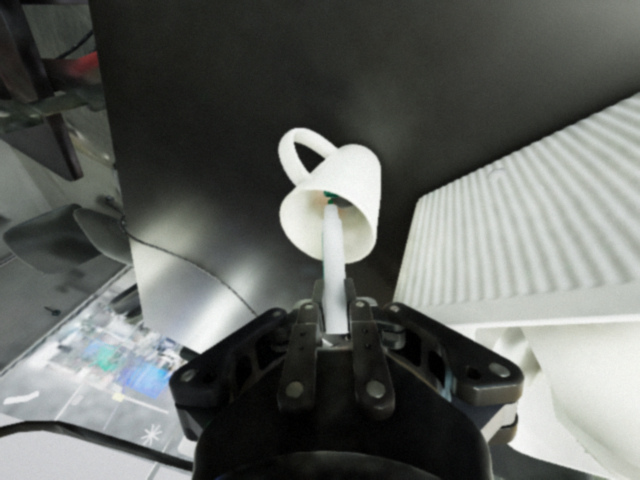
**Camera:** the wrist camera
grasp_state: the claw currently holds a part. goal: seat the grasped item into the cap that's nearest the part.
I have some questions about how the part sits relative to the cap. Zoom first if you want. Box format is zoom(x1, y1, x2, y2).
zoom(270, 160, 370, 260)
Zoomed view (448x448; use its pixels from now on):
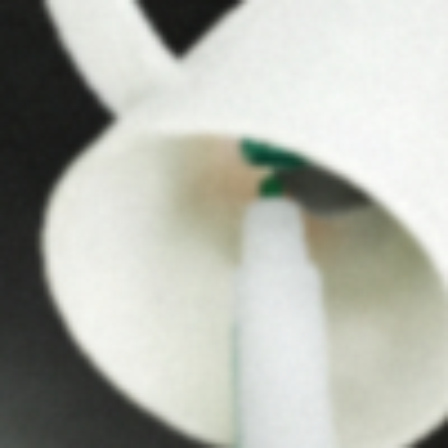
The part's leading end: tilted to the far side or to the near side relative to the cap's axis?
Far side
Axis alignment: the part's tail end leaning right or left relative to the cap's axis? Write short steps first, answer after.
Leading end at [270, 178]
50 mm back along its center line: [282, 417]
If it were straight, that would be at [261, 425]
The difference has a component of 20.3 px right
At about 5.17 px/mm, that's 20.3 / 5.17 = 3.9 mm
Its tail end leans asin(3.9 / 50) = 4° that way, so its leading end points left
Answer: Right
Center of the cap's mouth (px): [280, 159]
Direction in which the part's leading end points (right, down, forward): [-0.03, -0.95, 0.31]
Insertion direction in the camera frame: [0.04, -1.00, 0.04]
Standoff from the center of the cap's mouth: 5.0 mm
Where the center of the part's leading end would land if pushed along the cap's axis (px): [271, 153]
